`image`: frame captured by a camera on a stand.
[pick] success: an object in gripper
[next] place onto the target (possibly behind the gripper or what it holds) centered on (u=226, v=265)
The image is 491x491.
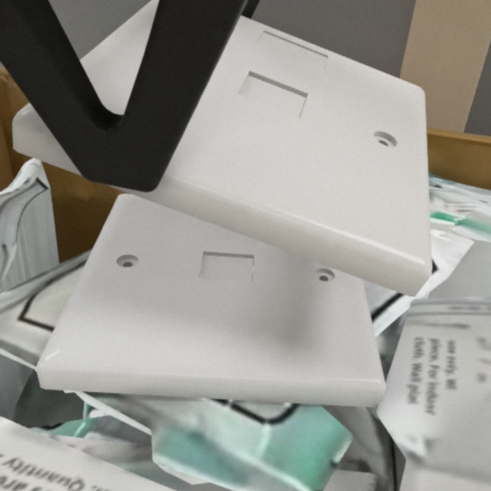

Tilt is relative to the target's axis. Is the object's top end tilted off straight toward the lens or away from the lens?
Toward the lens, 10 degrees.
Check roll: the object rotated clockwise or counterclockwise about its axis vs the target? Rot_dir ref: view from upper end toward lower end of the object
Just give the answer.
clockwise
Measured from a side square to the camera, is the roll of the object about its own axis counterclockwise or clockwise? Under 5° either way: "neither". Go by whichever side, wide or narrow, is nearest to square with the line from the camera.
neither
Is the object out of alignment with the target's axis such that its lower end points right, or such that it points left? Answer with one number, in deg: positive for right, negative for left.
-12
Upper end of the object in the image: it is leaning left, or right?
right
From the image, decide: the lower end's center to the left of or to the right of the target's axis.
right
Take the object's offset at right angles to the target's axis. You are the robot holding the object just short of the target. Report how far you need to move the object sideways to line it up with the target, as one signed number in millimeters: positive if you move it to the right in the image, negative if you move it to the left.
-8.2 mm
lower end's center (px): (263, 124)
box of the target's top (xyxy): [40, 191, 383, 373]
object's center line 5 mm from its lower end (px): (268, 108)
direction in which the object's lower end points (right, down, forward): [-0.30, 0.68, 0.67]
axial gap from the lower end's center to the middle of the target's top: 47.4 mm
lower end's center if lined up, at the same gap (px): (232, 121)
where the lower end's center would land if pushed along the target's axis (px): (252, 268)
